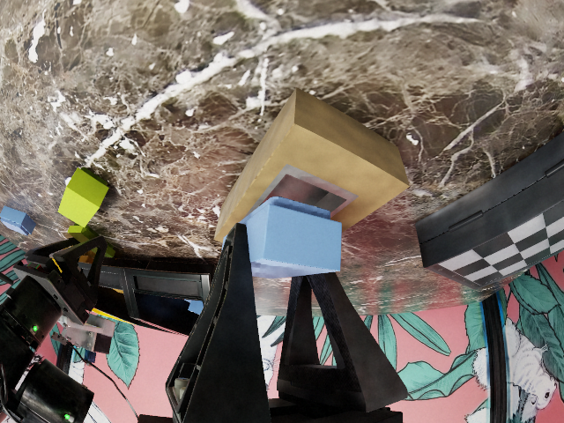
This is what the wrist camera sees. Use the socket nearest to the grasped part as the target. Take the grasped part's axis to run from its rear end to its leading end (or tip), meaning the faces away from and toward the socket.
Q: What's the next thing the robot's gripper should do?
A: Tilt the grasped part's rear end 13.8° toward the camera, pivoting on its leading end. Move the grasped part 5.8 mm right and 17.9 mm away from the camera. Then push it straight in.
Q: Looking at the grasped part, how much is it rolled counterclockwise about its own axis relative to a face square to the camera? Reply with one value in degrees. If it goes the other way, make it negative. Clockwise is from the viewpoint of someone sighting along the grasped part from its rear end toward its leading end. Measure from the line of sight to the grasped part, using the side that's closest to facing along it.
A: -22.8
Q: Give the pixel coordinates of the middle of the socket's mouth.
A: (285, 219)
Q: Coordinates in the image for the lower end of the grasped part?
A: (273, 221)
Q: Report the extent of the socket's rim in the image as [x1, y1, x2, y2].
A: [236, 173, 347, 248]
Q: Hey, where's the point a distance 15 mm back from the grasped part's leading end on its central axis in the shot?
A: (270, 252)
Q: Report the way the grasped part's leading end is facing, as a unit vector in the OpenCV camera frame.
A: [0.09, -0.94, 0.34]
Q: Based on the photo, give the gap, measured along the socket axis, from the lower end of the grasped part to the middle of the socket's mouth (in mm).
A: 13.2
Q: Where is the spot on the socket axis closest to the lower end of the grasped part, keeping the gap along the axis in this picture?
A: (283, 240)
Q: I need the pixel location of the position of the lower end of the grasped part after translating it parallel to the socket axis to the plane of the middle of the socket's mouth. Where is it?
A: (275, 199)
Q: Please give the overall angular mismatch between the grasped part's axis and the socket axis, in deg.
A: 13.8
